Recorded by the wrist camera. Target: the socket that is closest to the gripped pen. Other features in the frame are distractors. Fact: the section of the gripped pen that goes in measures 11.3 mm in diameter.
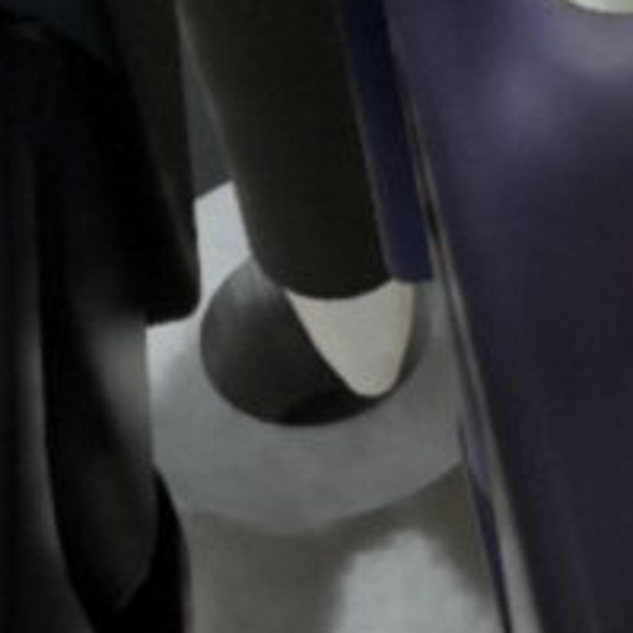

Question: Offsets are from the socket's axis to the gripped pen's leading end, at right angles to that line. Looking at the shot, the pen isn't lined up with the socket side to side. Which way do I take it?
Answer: Left

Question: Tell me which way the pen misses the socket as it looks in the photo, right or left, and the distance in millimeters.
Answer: Right, 3 millimeters

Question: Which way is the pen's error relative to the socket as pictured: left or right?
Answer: Right

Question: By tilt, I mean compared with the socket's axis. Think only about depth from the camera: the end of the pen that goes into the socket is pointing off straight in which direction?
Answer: Away from the camera

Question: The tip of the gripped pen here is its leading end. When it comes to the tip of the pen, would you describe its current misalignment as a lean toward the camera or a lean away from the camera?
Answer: Away

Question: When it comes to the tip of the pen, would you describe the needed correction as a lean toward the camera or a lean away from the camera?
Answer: Toward

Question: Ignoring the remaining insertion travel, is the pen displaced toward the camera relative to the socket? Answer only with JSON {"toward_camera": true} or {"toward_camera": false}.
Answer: {"toward_camera": true}

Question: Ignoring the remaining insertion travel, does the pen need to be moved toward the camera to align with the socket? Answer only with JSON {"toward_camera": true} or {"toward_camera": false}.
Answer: {"toward_camera": false}

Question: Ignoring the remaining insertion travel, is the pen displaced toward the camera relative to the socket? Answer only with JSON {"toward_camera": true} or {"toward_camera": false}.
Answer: {"toward_camera": true}
